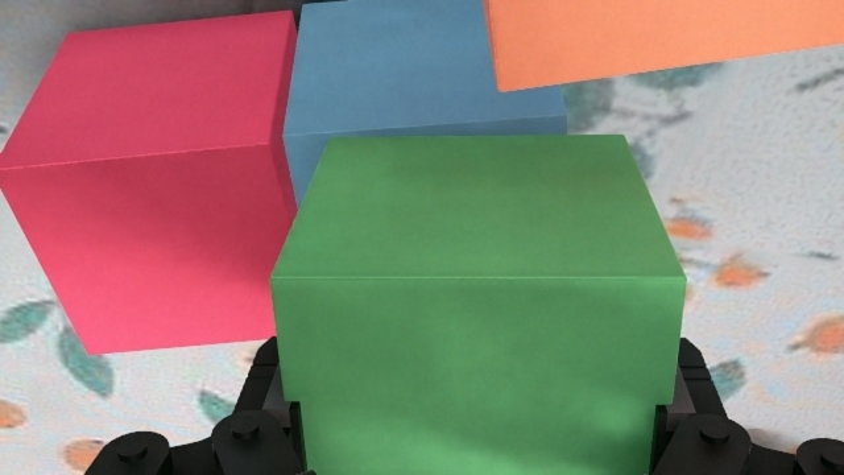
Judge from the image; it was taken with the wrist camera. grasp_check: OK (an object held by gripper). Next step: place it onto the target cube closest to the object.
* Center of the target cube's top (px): (433, 232)
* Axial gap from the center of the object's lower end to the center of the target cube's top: 13 mm
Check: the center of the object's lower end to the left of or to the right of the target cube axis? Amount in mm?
Right, 11 mm
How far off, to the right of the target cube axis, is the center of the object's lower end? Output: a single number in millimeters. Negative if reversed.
11
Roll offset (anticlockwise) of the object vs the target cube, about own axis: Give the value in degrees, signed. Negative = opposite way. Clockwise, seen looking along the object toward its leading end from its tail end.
-2
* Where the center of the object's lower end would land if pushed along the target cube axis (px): (472, 229)
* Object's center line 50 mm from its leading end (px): (475, 377)
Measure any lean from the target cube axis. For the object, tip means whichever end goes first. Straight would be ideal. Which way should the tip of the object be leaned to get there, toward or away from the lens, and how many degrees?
Toward the lens, 15°
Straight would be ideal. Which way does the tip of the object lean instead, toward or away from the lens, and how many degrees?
Away from the lens, 15°
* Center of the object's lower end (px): (475, 263)
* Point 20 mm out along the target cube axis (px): (436, 284)
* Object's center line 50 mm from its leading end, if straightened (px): (492, 421)
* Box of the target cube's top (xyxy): [280, 113, 569, 329]
